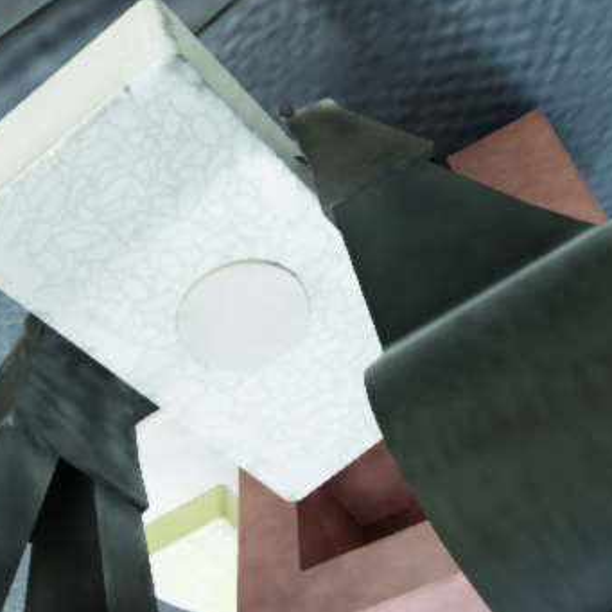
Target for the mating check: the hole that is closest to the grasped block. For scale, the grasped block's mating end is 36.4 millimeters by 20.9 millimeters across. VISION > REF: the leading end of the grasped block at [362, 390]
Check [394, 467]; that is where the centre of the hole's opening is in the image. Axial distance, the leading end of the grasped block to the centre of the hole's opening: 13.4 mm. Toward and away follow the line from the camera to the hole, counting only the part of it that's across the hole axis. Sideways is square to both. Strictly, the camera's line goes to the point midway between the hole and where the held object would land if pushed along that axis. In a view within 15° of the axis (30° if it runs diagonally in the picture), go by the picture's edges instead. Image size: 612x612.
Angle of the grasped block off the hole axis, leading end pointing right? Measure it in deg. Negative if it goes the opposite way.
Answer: 6
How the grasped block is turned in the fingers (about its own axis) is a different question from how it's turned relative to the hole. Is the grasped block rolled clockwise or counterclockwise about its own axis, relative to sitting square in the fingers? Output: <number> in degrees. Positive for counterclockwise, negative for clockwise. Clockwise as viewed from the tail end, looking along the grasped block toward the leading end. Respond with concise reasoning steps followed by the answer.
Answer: Across its leading end, its midline runs from [277, 454] to [449, 322]
Square in the fingers, that would run from [274, 443] to [455, 332]
So it's rolled about 7° counterclockwise
So: 7
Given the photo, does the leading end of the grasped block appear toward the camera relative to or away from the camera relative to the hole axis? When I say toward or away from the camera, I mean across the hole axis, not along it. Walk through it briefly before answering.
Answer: Leading end at [362, 390], hole at [394, 467]
Gap along the axis ≈ 13.4 mm
Pushed straight in, it lands at [403, 438]
Its miss has a component of 15.1 px away from the camera
Scale that way ≈ 4.61 px/mm
Offset = 15.1 / 4.61 = 3.3 mm
So: away
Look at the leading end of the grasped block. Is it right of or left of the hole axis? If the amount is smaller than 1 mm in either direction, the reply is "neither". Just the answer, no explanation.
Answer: right
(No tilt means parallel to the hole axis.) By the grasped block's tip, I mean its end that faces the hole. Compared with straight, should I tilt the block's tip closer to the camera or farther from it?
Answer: Closer to the camera.
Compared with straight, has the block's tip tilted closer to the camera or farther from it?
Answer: Farther from the camera.
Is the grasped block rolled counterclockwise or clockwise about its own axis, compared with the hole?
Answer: counterclockwise
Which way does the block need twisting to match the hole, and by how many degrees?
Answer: Clockwise, 11°
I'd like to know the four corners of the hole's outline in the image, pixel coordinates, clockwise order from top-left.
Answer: [294, 456], [483, 369], [519, 482], [299, 572]
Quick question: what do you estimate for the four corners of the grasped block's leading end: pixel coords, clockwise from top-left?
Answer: [262, 408], [423, 283], [479, 368], [294, 507]
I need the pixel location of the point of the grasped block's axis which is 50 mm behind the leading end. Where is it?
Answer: [155, 210]
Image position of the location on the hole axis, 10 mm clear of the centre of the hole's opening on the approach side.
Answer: [362, 431]
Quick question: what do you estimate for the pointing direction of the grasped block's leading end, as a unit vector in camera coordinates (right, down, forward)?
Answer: [0.63, 0.63, 0.46]
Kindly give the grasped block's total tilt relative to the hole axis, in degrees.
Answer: 8 degrees
